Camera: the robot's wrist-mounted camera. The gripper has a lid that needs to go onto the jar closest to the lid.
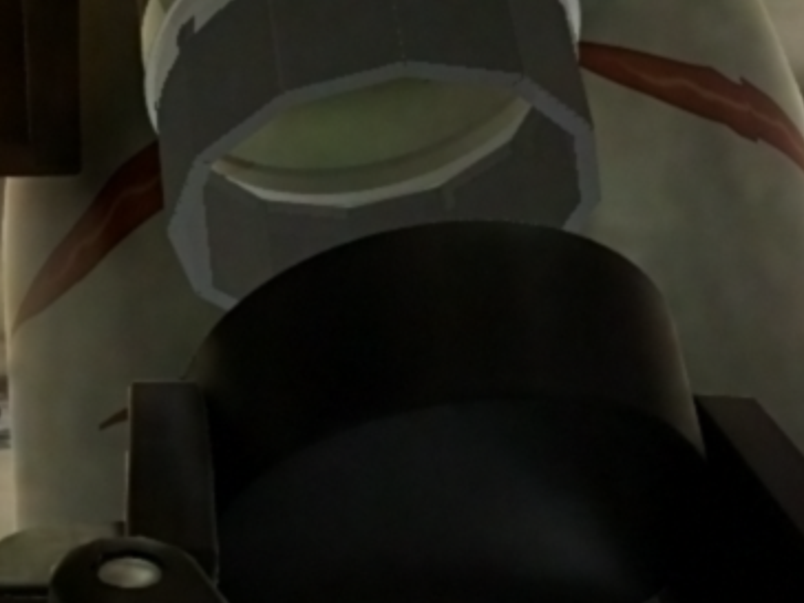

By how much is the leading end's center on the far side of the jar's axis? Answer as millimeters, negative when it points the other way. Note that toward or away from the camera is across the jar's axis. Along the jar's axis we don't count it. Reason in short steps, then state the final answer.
Leading end at [422, 392], jar at [385, 218]
Gap along the axis ≈ 16.4 mm
Pushed straight on, it lands at [401, 262]
Its miss has a component of 46.2 px farther from the camera
Scale that way ≈ 5.87 px/mm
Offset = 46.2 / 5.87 = 7.9 mm
So: +7.9
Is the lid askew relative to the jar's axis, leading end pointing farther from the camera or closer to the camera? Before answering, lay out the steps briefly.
If it were straight, the lid would be seen about 58° from end-on
It's seen about 52° from end-on
Its rear end leans 58 - 52 = 6° closer to the camera, so its leading end points farther from the camera
So: Farther
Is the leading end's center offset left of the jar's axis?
No
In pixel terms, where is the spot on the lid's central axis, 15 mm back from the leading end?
[442, 514]
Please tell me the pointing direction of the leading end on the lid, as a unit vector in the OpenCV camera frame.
[-0.03, -0.82, 0.57]
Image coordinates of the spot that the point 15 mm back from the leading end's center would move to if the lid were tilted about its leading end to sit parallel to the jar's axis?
[442, 522]
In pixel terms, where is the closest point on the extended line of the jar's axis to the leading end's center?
[406, 351]
